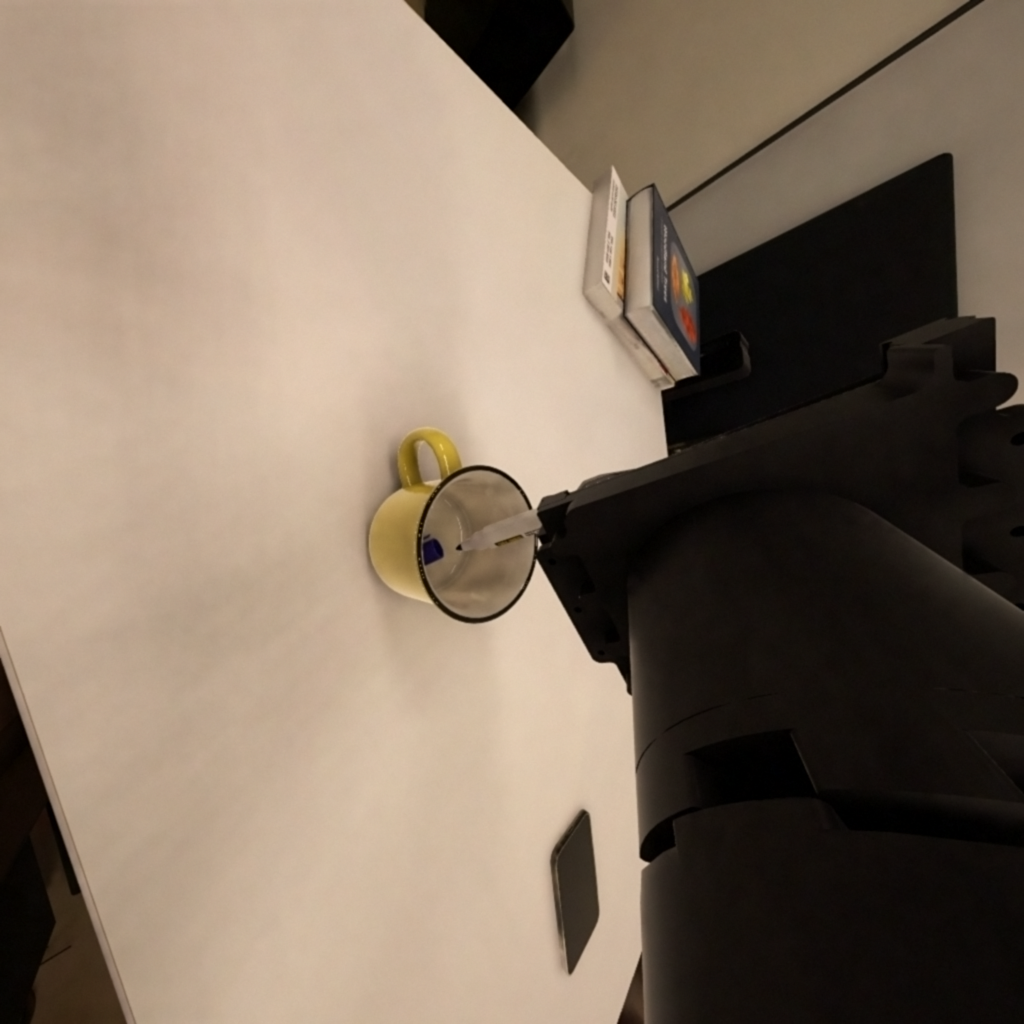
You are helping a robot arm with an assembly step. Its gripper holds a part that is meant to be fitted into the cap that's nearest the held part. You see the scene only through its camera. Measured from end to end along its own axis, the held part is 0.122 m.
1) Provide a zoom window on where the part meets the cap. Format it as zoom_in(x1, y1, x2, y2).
zoom_in(410, 510, 510, 610)
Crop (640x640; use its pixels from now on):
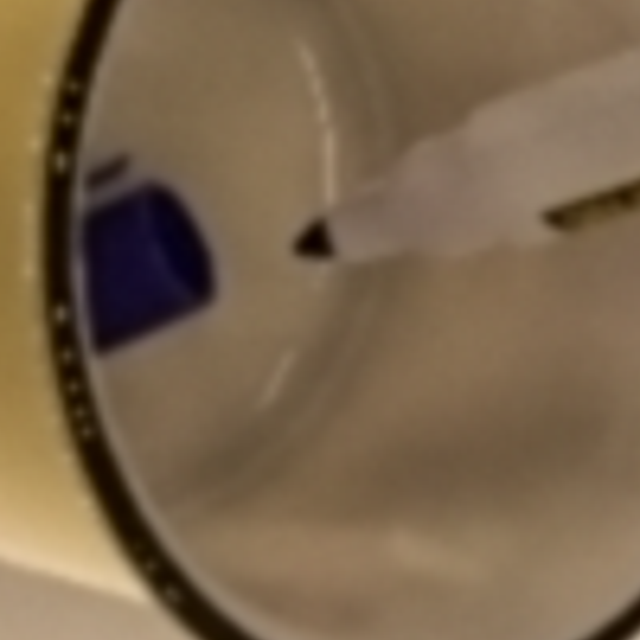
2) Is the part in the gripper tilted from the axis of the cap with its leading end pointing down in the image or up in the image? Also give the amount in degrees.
5 degrees up
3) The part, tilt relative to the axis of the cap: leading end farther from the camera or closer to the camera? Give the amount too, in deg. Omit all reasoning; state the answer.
20 degrees farther
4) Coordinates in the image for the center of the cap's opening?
(180, 242)
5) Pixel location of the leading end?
(295, 249)
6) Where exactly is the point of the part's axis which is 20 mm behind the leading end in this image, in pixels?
(440, 198)
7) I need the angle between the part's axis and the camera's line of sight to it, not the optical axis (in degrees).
53
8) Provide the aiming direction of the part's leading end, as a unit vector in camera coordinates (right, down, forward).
[-0.84, 0.32, 0.43]
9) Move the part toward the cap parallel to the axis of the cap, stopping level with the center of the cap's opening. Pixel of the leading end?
(203, 292)
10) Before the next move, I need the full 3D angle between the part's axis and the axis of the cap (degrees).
20
